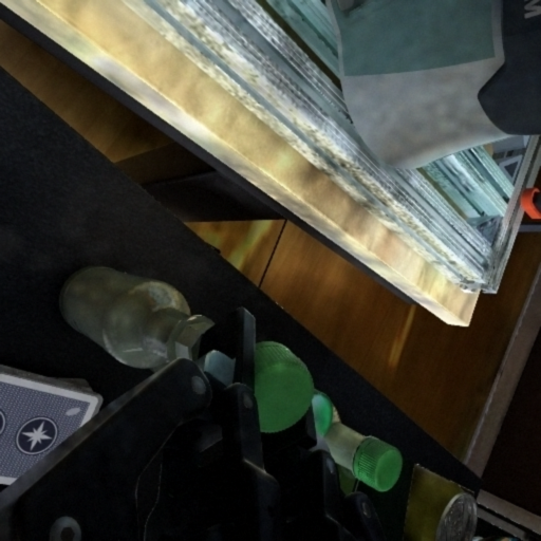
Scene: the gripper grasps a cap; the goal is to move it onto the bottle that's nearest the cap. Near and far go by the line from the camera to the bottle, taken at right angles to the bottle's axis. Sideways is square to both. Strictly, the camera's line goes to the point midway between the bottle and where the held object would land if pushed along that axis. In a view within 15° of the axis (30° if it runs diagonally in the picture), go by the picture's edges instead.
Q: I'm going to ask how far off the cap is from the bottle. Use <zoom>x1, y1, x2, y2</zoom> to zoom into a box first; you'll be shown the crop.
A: <zoom>170, 270, 370, 470</zoom>
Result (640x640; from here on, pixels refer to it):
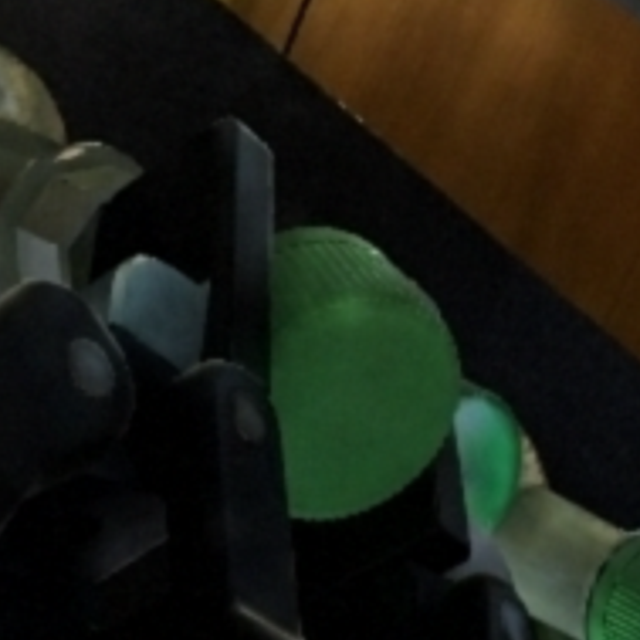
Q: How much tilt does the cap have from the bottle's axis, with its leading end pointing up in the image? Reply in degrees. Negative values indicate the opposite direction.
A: 16
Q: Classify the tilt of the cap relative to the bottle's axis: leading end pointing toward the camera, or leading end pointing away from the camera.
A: Away
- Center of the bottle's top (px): (128, 261)
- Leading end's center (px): (294, 336)
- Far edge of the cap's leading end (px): (381, 381)
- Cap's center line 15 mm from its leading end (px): (347, 408)
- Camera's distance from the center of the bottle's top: 19.5 cm
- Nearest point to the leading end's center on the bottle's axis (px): (295, 337)
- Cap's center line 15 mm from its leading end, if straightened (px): (381, 376)
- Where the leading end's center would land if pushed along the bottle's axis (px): (128, 260)
